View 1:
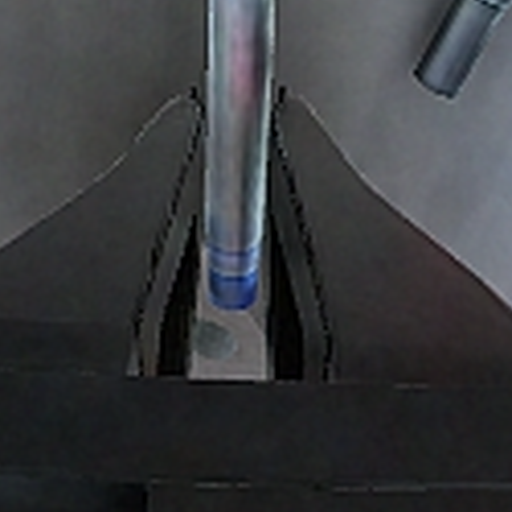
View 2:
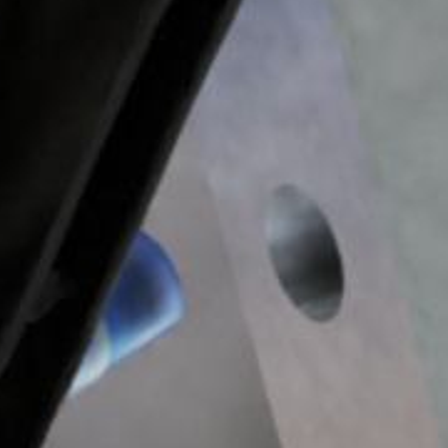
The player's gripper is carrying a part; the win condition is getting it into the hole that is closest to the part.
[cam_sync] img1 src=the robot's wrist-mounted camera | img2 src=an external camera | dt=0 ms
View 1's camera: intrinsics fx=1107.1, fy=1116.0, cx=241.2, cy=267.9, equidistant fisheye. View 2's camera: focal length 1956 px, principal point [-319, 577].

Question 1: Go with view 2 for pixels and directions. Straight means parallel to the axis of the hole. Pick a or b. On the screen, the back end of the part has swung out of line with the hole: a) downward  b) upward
a
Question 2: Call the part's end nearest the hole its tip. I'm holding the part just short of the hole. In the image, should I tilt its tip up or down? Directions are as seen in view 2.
Down
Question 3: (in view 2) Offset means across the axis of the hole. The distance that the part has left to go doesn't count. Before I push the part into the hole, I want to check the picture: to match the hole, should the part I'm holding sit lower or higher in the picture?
lower
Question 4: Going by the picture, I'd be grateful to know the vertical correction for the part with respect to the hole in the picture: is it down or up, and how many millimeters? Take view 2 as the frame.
Down, 2.0 mm
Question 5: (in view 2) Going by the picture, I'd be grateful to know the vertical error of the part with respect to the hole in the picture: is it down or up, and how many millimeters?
Up, 2.0 mm
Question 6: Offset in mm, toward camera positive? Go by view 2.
1.7 mm
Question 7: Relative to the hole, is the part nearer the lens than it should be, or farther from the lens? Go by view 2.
Nearer
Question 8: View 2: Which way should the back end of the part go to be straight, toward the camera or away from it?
Away from the camera, by 15°.
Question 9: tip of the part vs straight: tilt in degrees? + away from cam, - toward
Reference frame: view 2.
+15°
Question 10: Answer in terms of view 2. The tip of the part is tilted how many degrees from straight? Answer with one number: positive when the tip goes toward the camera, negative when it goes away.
-15°
